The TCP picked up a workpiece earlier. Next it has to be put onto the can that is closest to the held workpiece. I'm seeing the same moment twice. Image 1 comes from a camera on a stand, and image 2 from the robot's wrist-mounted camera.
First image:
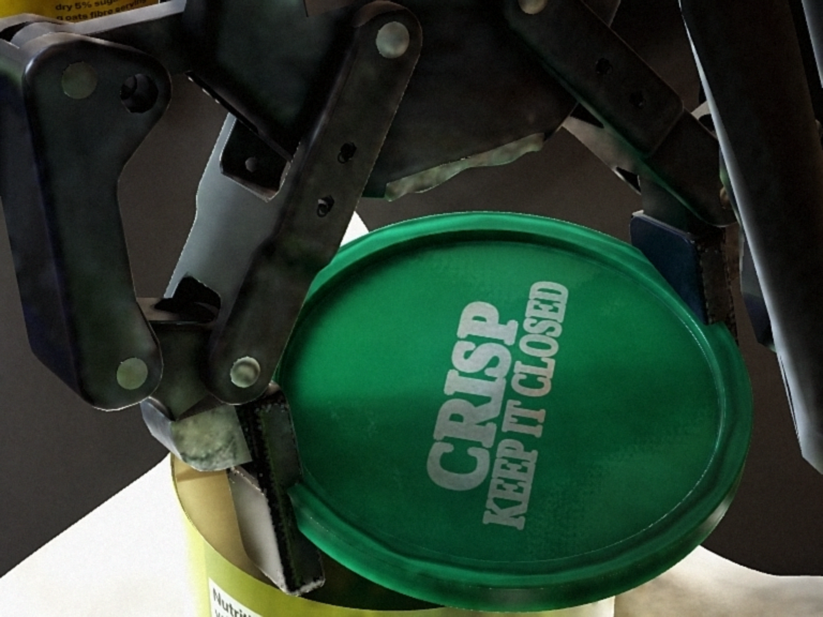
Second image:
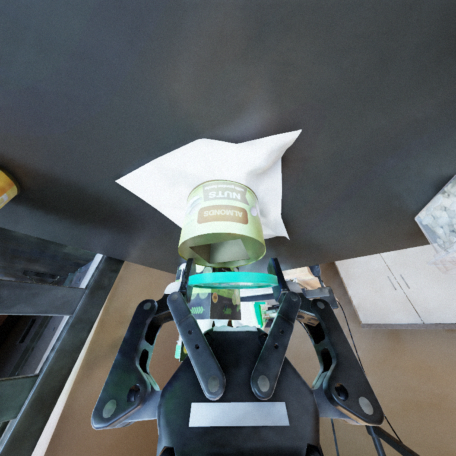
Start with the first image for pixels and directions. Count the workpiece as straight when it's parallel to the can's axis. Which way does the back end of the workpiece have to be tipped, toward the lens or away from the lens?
Away from the lens

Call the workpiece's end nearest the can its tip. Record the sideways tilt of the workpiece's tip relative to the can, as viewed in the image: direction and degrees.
Left, 3°

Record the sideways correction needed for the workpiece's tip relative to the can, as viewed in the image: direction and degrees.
Right, 3°

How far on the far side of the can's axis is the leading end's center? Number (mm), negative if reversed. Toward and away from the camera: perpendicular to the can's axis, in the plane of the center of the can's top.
-12

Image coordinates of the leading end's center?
[497, 413]

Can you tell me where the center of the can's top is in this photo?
[396, 448]

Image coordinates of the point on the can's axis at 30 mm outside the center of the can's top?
[394, 322]

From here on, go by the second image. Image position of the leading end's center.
[232, 278]

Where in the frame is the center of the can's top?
[222, 253]

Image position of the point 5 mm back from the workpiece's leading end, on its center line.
[232, 284]

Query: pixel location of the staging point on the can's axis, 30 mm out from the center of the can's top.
[222, 286]

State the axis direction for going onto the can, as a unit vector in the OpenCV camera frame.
[-0.01, -0.84, 0.55]

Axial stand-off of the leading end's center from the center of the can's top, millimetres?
19 mm

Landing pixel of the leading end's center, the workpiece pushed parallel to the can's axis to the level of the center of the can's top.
[231, 260]

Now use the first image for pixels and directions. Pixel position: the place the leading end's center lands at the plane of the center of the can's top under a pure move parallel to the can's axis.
[495, 493]
